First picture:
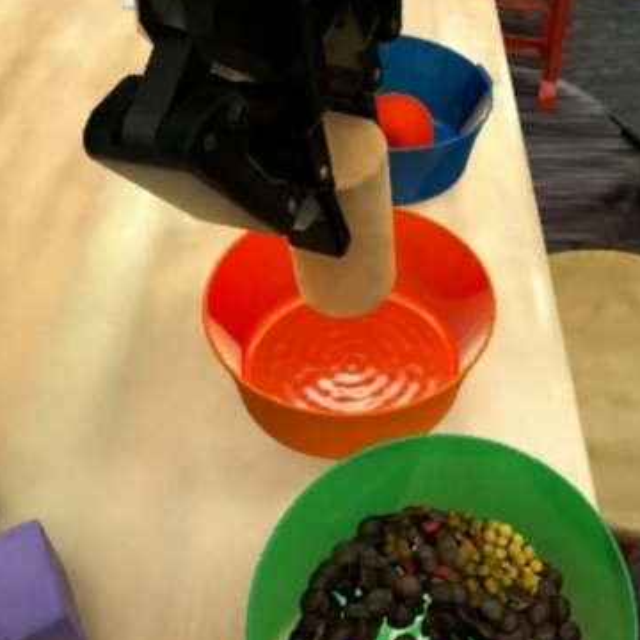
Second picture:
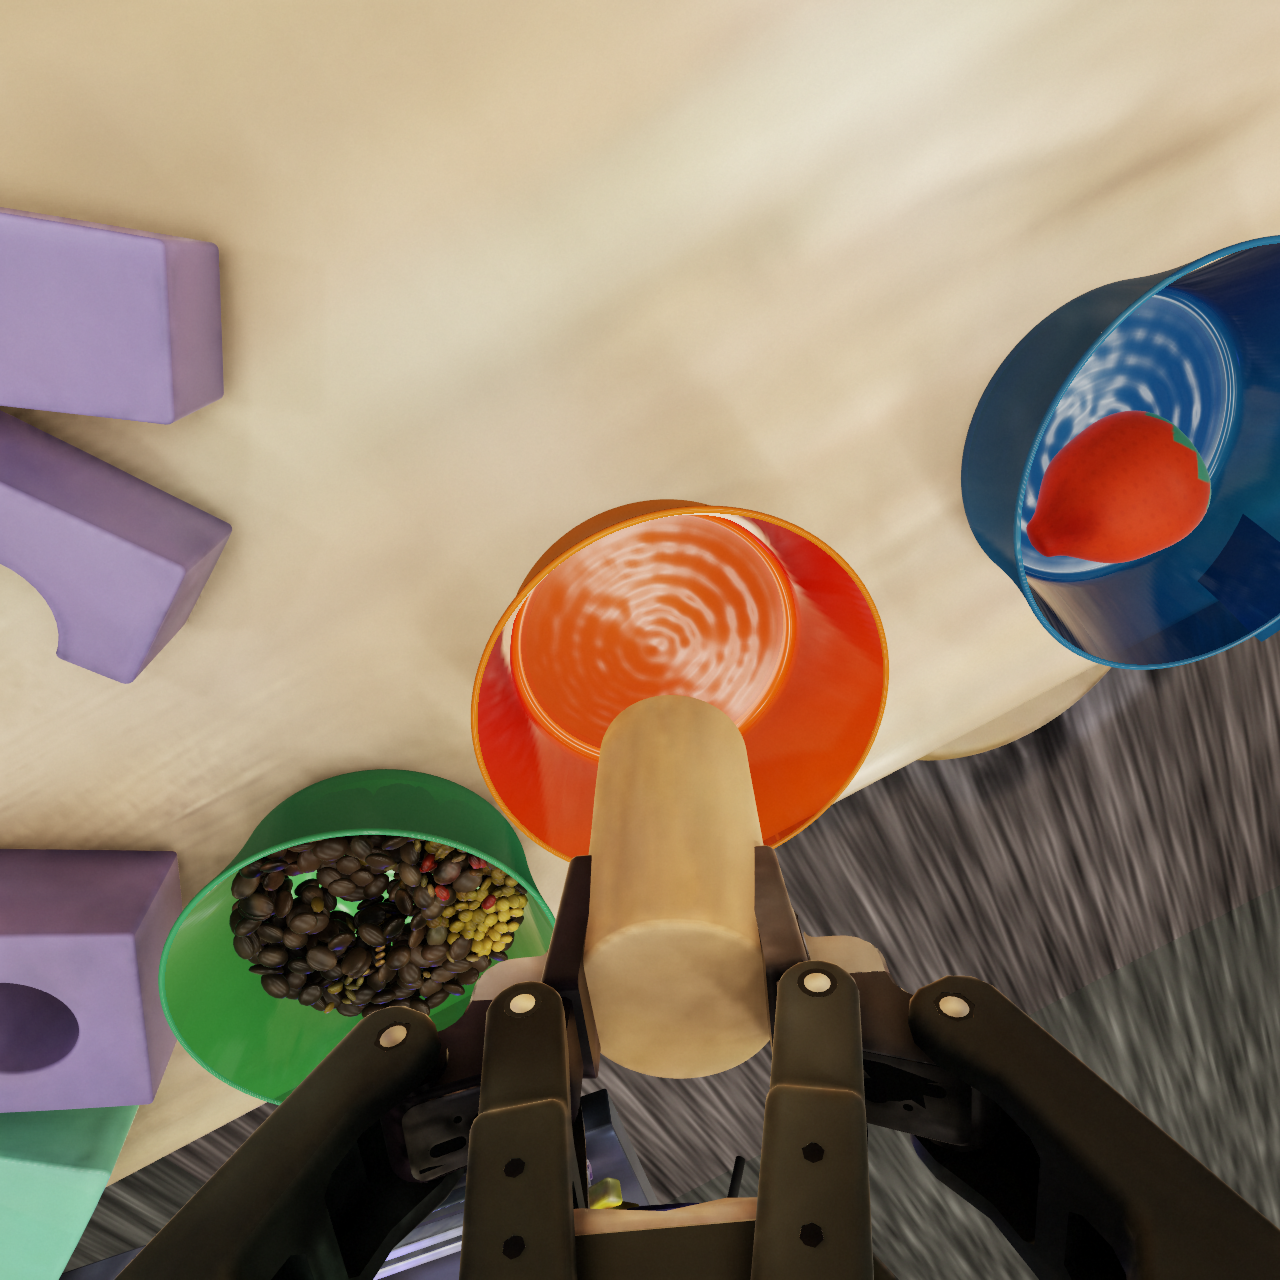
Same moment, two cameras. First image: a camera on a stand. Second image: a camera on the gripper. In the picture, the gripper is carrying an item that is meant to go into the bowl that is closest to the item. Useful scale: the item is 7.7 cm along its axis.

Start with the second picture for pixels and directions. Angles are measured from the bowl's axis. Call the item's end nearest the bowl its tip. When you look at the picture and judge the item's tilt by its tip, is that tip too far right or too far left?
The tip is too far right.

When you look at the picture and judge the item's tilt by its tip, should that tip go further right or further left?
The tip should go further left.

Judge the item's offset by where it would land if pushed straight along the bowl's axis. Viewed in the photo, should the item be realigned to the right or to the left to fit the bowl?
Right
